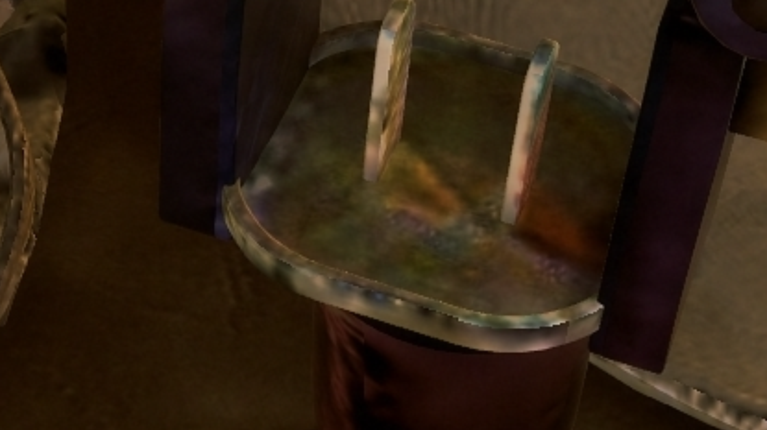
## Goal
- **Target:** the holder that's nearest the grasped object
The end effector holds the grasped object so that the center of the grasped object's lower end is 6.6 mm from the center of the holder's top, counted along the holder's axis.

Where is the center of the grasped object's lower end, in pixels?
(447, 189)

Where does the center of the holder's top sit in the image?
(464, 229)

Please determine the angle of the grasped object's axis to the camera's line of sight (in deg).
45°

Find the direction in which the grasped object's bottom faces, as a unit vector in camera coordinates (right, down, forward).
[-0.12, 0.74, 0.66]

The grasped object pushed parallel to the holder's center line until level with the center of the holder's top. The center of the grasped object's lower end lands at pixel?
(441, 241)

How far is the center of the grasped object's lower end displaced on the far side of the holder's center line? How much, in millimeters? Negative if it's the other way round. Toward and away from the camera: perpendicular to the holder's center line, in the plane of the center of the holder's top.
-1.8

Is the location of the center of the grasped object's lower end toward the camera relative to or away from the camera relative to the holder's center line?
Toward

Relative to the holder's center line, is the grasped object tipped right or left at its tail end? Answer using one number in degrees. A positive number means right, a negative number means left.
1

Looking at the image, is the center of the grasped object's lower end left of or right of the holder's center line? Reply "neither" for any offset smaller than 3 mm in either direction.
neither

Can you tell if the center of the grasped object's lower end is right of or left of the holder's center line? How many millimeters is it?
Left, 1.9 mm
